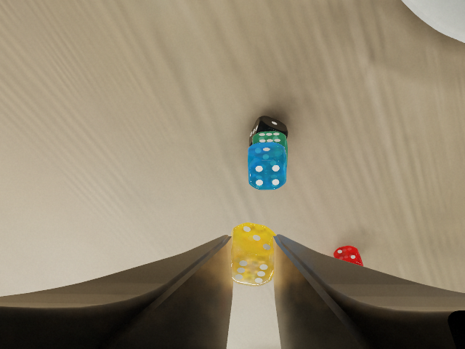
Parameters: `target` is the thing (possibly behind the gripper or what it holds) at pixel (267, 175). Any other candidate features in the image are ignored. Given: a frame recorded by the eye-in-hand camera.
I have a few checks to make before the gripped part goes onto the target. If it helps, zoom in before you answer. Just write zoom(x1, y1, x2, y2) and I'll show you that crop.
zoom(130, 130, 320, 320)
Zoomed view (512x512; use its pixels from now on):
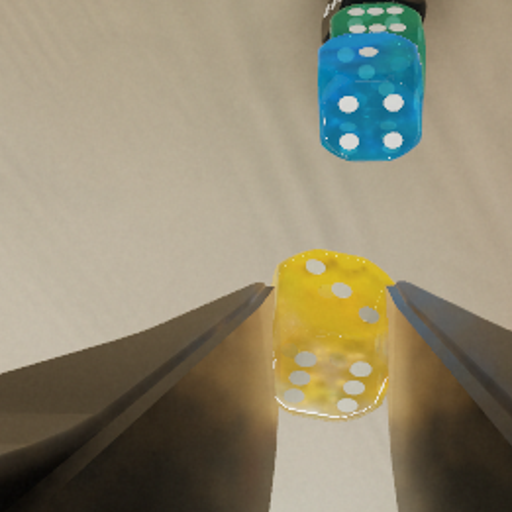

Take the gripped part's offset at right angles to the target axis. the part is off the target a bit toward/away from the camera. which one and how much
away, 10.5 mm

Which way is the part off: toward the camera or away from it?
Away from the camera, 10.5 mm.

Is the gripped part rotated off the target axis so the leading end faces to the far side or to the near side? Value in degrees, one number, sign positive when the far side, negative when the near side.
-1

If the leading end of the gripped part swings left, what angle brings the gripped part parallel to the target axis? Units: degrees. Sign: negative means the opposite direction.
1
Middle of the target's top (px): (371, 122)
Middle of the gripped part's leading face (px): (327, 290)
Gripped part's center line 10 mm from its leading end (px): (327, 354)
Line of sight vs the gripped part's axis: 44 degrees
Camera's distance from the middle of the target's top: 11.7 cm
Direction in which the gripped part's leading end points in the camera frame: [0.05, -0.54, 0.84]
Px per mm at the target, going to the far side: 6.3
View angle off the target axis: 32 degrees

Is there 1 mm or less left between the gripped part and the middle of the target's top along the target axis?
No
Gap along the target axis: 20.6 mm
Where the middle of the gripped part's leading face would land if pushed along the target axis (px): (325, 188)
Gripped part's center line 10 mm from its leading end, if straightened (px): (328, 353)
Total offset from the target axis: 12.5 mm
